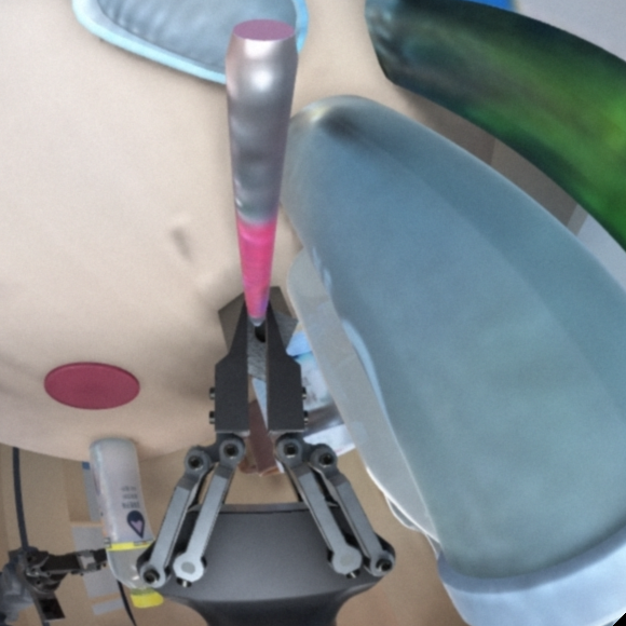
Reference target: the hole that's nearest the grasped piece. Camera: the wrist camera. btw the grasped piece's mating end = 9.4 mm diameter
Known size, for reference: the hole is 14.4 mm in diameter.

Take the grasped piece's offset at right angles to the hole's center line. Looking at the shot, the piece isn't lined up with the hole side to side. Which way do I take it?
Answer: Right
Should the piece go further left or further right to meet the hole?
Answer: right
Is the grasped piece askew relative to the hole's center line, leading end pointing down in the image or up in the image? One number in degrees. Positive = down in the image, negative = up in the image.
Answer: 9
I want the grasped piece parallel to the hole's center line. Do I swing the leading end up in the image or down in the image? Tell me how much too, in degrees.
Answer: 9 degrees up
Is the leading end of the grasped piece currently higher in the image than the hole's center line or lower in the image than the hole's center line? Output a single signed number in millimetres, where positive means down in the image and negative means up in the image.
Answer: -3.9
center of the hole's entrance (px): (265, 329)
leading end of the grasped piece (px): (257, 322)
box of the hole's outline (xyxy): [253, 316, 278, 342]
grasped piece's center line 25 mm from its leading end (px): (257, 310)
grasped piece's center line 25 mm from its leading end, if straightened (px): (256, 318)
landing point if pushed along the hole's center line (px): (257, 322)
